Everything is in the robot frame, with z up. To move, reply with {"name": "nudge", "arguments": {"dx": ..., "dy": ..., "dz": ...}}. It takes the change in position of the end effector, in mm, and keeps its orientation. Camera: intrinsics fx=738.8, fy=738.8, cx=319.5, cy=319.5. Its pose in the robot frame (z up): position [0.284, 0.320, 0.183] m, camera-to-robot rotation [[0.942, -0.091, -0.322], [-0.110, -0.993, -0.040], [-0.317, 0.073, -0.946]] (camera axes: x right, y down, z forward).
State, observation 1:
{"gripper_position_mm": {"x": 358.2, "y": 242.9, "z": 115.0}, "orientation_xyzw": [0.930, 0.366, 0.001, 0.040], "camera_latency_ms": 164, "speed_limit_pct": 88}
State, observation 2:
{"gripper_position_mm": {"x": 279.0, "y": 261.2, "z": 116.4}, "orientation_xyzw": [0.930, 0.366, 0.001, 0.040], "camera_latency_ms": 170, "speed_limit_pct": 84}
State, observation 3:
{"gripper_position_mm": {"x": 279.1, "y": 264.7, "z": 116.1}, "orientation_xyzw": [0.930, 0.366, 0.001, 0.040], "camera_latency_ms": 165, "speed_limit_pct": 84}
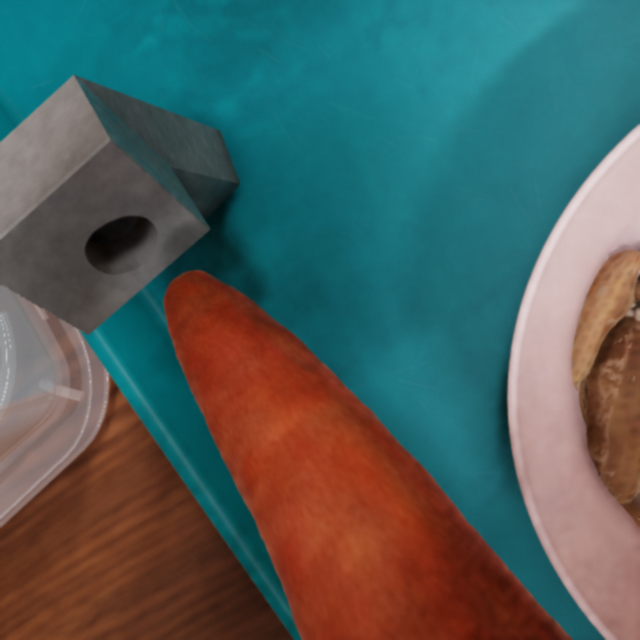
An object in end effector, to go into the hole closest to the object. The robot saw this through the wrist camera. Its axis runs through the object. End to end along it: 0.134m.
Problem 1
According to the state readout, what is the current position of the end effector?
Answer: {"x": 279.1, "y": 264.7, "z": 116.1}
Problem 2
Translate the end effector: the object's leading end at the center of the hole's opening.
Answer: {"name": "nudge", "arguments": {"dx": -16.2, "dy": 8.5, "dz": -8.2}}
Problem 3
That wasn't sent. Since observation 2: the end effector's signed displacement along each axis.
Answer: {"x": 0.1, "y": 3.5, "z": -0.3}
